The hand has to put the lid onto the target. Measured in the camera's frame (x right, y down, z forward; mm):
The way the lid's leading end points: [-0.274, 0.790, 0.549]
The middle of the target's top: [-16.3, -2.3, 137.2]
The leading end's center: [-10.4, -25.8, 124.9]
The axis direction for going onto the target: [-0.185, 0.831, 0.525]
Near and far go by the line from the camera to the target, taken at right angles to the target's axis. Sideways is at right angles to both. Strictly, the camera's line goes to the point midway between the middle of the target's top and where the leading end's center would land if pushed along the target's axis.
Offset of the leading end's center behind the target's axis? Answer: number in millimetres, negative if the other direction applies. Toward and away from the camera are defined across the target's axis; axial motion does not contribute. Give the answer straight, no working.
2.2
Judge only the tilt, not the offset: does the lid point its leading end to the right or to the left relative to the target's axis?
Left
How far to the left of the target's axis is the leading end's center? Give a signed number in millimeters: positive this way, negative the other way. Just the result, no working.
-1.0
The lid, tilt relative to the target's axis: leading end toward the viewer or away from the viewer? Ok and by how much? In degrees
Away, 3 deg
